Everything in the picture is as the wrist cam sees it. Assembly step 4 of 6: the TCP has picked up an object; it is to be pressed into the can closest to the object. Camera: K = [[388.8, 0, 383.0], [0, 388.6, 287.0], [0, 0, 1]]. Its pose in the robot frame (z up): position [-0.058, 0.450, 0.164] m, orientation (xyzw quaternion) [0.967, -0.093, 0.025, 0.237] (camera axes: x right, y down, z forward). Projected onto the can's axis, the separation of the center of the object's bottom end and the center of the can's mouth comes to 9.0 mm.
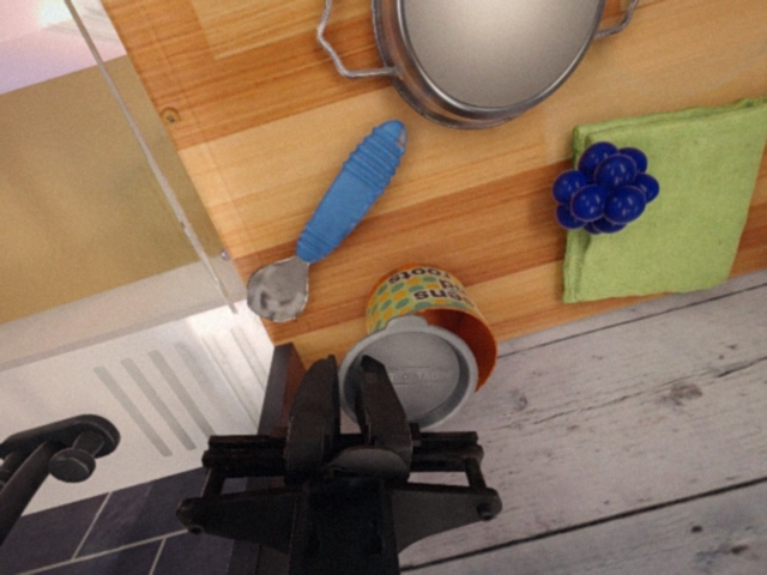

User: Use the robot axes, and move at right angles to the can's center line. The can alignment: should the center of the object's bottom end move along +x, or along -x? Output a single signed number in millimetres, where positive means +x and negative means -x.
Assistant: 16.2
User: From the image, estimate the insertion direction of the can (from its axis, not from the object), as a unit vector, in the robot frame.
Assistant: [0.00, 0.00, -1.00]
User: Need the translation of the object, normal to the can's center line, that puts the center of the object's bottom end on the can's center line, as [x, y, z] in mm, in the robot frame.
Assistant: [16.2, -2.6, 0.0]
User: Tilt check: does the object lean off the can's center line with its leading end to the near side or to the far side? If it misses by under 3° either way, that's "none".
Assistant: none
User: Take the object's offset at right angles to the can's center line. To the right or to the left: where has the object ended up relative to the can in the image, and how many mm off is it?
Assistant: To the left, 15.9 mm
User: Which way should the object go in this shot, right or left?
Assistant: It should go right.
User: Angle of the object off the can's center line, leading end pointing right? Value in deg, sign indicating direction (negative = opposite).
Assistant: 0.3
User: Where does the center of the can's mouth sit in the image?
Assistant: (435,361)
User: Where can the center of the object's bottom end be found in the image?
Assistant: (405,376)
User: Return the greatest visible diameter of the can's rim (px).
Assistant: 123 px
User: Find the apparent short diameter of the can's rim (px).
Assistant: 95 px
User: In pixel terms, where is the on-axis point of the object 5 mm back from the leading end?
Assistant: (406,383)
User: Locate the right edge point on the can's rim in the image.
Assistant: (495,345)
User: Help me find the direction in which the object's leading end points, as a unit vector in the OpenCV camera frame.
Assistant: [-0.08, -0.45, 0.89]
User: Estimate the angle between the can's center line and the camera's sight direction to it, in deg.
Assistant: 40.0°
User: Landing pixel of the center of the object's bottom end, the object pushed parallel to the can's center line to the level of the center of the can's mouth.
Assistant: (402,364)
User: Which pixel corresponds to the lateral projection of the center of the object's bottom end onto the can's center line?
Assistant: (439,373)
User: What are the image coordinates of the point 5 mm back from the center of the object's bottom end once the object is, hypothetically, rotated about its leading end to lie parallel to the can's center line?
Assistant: (407,383)
